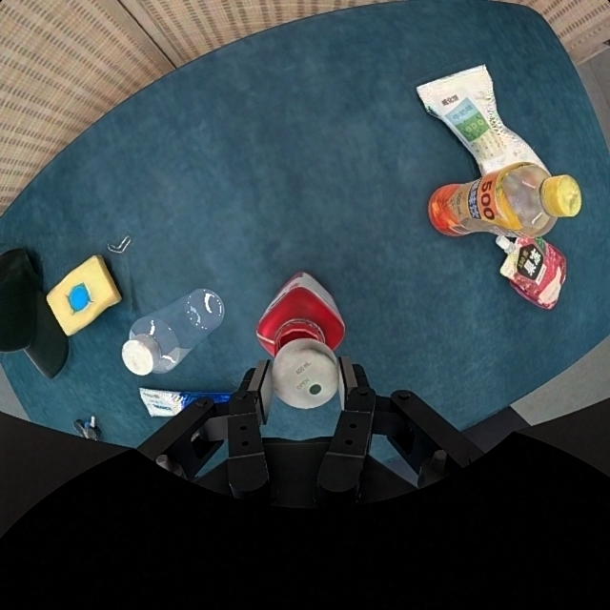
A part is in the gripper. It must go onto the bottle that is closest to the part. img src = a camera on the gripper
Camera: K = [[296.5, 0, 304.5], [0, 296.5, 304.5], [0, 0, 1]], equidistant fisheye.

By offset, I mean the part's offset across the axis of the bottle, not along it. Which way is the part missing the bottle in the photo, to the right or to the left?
It's missing it to the right.
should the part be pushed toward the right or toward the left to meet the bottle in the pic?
toward the left
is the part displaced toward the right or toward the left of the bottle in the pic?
toward the right
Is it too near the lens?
No
